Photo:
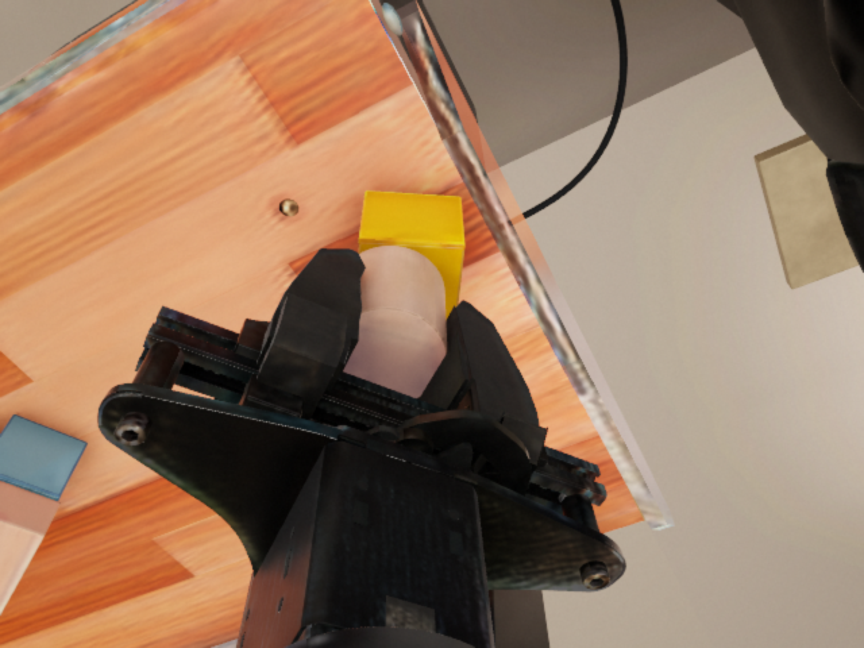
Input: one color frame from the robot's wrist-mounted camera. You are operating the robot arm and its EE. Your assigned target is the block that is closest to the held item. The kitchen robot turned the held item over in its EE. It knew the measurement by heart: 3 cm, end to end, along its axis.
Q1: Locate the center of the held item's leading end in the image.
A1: (391, 291)
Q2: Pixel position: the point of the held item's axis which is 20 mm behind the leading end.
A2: (388, 334)
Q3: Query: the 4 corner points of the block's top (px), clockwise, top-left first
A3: (357, 238), (466, 245), (456, 327), (356, 321)
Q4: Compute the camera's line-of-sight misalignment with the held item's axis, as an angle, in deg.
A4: 32
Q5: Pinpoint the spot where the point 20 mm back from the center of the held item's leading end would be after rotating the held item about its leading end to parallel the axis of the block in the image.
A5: (388, 336)
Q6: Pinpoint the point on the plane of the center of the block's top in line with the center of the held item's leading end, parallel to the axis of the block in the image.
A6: (392, 276)
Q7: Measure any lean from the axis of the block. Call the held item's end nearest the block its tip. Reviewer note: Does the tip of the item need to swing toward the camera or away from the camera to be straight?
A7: The tip needs to swing 2° toward the camera.
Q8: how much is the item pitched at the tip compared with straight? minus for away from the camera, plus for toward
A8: -2°
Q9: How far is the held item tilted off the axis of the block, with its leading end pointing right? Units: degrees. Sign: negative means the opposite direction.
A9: 0
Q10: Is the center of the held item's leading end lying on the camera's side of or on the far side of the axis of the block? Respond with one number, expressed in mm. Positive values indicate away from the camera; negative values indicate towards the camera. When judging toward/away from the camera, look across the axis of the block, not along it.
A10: -2.5
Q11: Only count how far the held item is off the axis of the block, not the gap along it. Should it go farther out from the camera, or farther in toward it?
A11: Farther out from the camera, 2.5 mm.
